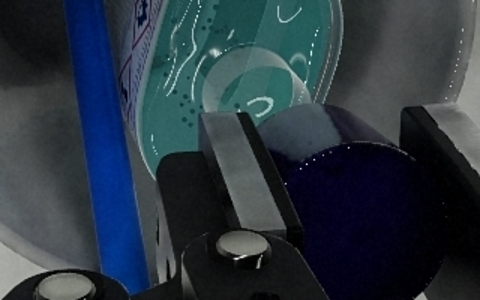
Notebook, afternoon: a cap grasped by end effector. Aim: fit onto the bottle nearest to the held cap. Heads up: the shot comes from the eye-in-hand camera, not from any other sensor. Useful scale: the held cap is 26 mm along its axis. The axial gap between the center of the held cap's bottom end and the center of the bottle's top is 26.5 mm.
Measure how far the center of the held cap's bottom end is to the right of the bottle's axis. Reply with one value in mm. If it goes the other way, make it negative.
3.2

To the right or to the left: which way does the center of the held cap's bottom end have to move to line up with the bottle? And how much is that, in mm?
left, 3.2 mm

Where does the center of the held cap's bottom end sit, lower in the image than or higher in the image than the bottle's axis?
lower

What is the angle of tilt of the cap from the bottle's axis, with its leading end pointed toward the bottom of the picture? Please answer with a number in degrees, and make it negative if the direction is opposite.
7
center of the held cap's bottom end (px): x=310, y=179
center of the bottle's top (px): x=245, y=93
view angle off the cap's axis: 19 degrees
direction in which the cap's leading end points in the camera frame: [0.00, -0.21, 0.98]
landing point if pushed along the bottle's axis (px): x=263, y=118
